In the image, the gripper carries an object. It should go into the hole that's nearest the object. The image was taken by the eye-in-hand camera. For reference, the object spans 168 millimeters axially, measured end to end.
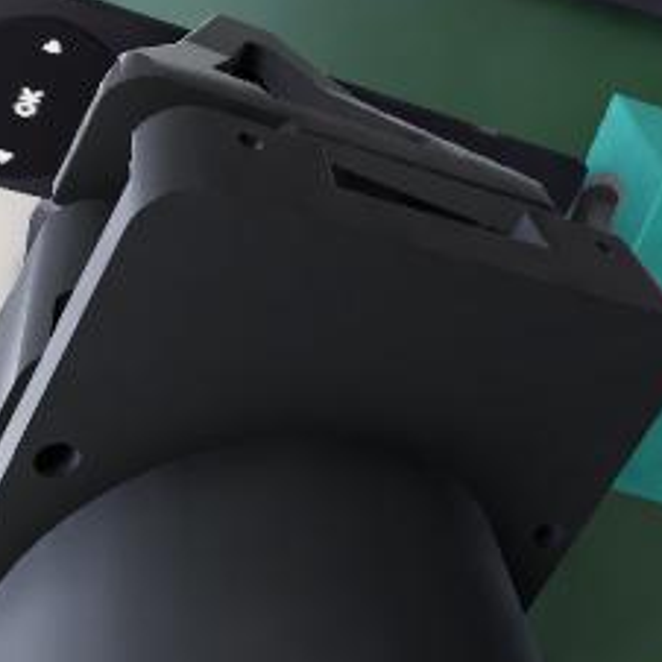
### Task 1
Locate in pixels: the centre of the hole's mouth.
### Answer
[572, 260]

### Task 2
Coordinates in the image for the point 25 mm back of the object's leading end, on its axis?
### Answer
[453, 199]

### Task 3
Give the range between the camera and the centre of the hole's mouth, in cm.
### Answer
23.3 cm

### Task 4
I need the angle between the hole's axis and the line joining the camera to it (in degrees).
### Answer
66

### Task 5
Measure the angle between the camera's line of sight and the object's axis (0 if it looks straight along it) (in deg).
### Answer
52

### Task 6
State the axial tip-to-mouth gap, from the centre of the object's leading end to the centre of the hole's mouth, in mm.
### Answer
9

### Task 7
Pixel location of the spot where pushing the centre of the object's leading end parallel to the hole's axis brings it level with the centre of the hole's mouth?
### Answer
[570, 234]

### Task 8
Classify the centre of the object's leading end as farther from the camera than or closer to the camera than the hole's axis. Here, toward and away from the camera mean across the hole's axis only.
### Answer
farther

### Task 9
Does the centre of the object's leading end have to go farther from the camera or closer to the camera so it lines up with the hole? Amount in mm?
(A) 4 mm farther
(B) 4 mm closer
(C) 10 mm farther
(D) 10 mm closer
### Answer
B

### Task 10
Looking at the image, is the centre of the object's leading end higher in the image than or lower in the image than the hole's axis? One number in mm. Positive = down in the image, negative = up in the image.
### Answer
-6

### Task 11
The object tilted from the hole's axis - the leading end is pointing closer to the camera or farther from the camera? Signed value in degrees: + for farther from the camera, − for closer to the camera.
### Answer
+17

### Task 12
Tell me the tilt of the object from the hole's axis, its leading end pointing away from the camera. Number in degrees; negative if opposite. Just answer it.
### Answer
+17
